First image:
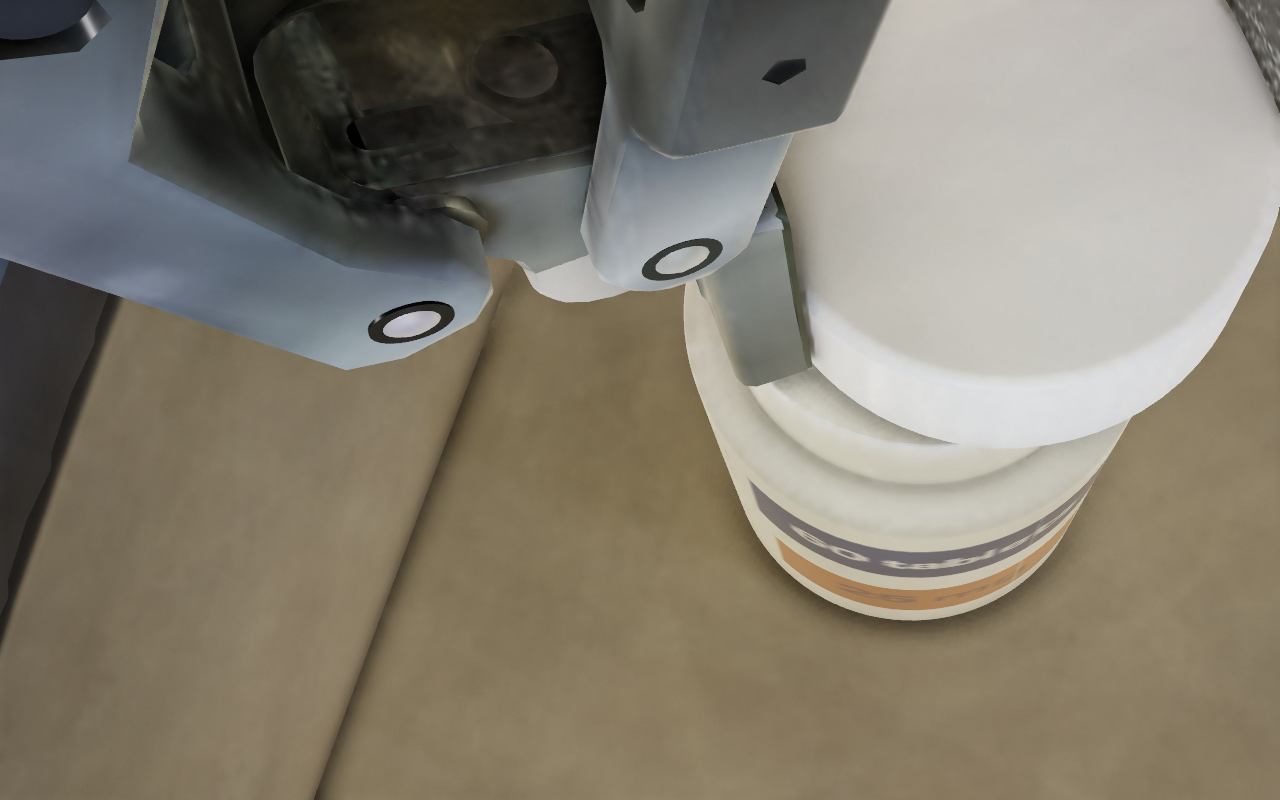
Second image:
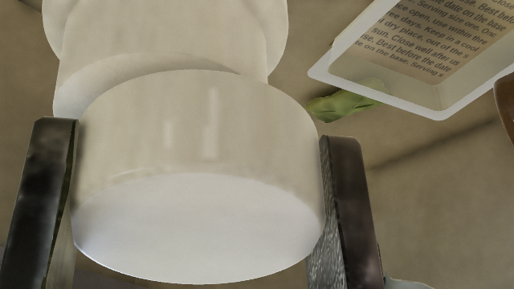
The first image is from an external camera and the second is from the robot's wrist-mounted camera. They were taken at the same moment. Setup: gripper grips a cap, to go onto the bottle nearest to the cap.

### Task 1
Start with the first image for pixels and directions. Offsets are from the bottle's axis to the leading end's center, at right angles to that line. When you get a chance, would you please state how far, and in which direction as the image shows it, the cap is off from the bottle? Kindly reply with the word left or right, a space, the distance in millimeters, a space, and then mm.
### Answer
right 6.9 mm

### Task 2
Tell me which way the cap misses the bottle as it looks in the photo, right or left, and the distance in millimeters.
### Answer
Right, 6.9 millimeters

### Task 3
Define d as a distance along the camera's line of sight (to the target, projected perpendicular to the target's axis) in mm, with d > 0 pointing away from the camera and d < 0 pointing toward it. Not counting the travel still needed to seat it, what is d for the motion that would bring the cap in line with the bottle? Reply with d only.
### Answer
-1.8
